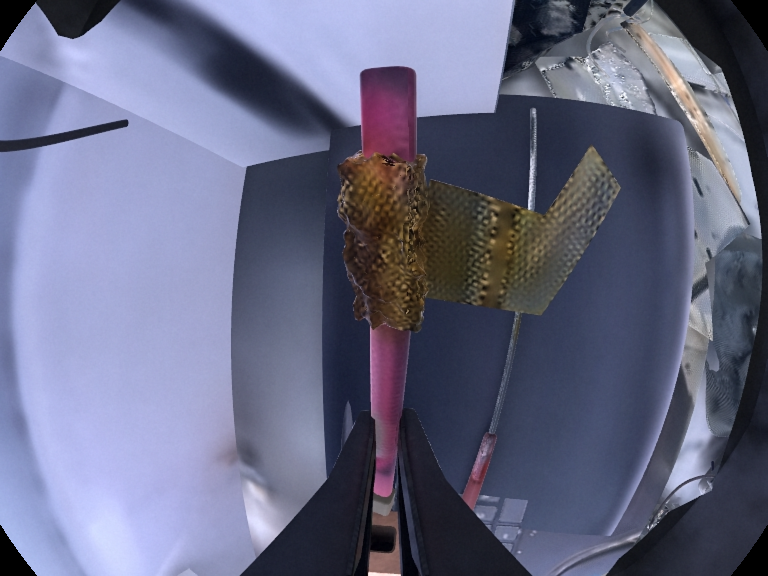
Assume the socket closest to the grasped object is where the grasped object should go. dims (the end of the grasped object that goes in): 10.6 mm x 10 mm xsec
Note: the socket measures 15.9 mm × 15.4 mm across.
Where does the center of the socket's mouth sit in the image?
[379, 538]

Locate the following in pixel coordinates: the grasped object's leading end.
[382, 506]

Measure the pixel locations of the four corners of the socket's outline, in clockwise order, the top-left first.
[367, 525], [395, 527], [392, 552], [363, 549]

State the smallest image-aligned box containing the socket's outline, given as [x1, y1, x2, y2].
[363, 525, 395, 552]

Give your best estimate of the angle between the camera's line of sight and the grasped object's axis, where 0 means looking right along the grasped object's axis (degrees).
17

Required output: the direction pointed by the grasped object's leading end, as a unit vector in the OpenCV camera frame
[-0.02, 0.84, 0.54]

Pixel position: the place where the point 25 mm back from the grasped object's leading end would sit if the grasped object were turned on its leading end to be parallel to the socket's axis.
[379, 488]

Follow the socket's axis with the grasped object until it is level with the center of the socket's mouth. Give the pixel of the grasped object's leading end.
[383, 516]

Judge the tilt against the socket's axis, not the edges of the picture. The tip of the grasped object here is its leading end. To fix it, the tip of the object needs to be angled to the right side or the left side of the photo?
It needs to be angled to the right side.

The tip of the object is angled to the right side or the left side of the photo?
It is angled to the left side.

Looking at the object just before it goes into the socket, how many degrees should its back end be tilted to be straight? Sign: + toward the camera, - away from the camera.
-5°

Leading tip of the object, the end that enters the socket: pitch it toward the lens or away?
Toward the lens

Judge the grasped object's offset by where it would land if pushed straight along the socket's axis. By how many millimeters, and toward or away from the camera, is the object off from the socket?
14 mm away from the camera.

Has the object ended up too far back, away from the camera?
Yes

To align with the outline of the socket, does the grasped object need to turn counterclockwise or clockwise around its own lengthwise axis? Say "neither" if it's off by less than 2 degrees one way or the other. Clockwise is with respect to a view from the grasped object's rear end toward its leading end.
counterclockwise

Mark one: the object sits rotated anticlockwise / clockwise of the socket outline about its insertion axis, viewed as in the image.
clockwise
